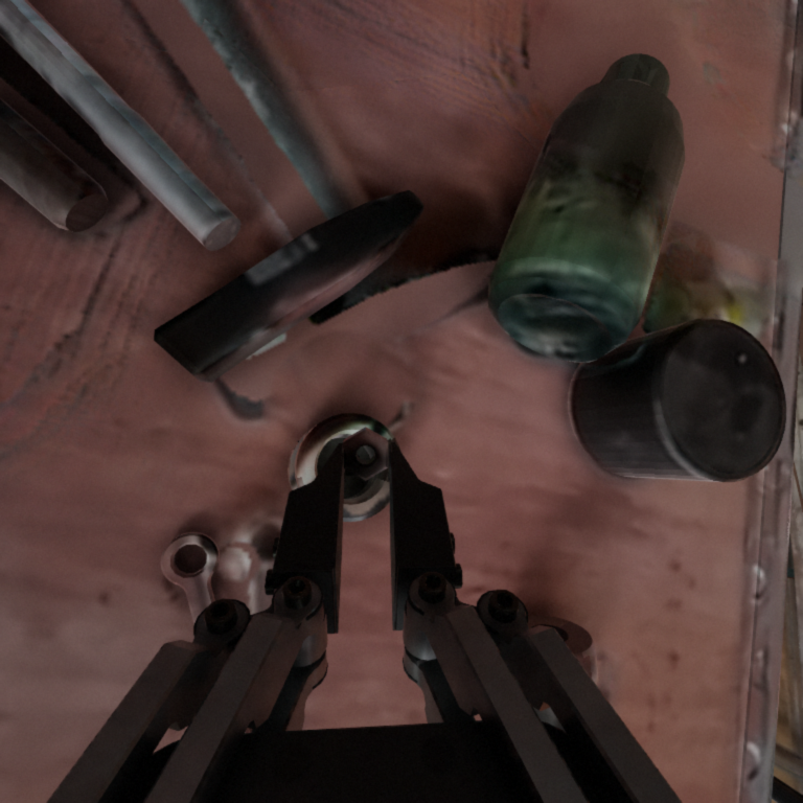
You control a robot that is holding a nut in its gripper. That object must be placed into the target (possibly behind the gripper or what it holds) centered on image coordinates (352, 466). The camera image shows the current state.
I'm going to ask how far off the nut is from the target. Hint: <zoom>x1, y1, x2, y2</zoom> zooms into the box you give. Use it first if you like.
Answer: <zoom>270, 380, 440, 550</zoom>
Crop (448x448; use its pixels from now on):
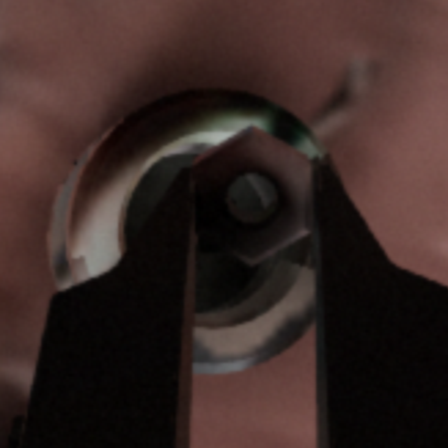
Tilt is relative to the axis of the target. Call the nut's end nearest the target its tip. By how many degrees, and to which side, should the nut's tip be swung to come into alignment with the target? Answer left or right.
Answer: 12.1 degrees, left
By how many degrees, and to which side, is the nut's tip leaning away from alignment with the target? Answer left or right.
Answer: 12.1 degrees, right
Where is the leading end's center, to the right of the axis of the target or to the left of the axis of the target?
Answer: Right
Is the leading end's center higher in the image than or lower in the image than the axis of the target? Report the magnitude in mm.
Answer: Higher, 5.3 mm
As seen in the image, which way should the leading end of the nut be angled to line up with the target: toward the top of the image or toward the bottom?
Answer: bottom
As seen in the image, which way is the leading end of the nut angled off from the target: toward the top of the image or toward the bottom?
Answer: top
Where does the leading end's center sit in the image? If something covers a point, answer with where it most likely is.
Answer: (252, 187)
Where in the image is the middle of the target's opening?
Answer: (217, 229)
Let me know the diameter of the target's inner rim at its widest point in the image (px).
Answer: 194 px
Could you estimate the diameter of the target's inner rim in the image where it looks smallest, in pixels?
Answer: 186 px
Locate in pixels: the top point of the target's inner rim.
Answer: (218, 133)
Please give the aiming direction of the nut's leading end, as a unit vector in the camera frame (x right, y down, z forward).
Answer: [-0.07, -0.03, 1.00]
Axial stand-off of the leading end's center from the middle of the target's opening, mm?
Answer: Can't tell exactly when looking along the axis: roughly 4 to 22 mm. A side view would help.
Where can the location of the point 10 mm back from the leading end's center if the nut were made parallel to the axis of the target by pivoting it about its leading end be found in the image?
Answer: (270, 186)
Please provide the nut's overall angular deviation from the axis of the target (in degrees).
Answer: 15.2 degrees
